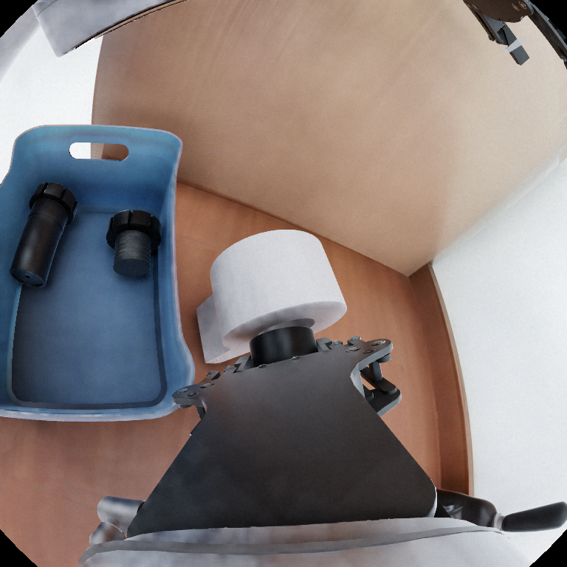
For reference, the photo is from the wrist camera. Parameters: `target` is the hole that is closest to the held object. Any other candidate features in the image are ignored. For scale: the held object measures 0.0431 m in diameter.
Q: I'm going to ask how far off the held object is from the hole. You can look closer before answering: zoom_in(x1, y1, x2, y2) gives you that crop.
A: zoom_in(200, 280, 370, 450)
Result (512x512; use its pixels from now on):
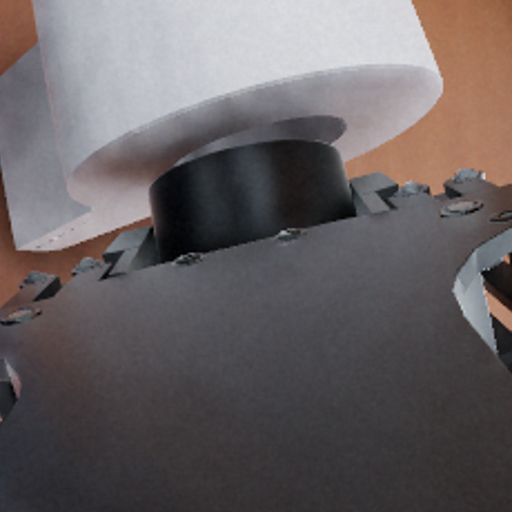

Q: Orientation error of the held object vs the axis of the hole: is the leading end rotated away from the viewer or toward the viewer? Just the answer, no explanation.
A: away

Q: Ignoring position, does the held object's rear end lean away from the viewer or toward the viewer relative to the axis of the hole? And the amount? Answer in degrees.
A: 4° toward

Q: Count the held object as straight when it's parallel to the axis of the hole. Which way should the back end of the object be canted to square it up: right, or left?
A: It should be canted right.

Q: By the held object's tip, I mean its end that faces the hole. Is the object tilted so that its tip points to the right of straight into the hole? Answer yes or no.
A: yes

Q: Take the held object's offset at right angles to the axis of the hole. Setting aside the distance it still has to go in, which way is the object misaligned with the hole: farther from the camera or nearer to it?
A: Nearer

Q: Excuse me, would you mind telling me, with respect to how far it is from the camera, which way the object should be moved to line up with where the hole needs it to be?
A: Farther from the camera
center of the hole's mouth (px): x=259, y=152
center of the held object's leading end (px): x=244, y=175
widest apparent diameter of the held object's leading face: 196 px
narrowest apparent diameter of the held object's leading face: 57 px
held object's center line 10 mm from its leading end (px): x=254, y=218
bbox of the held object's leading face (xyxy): [147, 137, 340, 206]
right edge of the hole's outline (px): x=347, y=126
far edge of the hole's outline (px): x=264, y=172
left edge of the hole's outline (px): x=171, y=177
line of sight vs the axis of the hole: 76°
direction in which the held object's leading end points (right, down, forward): [-0.20, -0.85, 0.48]

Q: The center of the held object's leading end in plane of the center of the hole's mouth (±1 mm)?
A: no
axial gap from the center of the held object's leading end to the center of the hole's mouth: 7.8 mm
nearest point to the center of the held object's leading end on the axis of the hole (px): x=268, y=182
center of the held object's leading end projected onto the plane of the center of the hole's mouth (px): x=235, y=143
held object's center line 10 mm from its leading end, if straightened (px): x=257, y=218
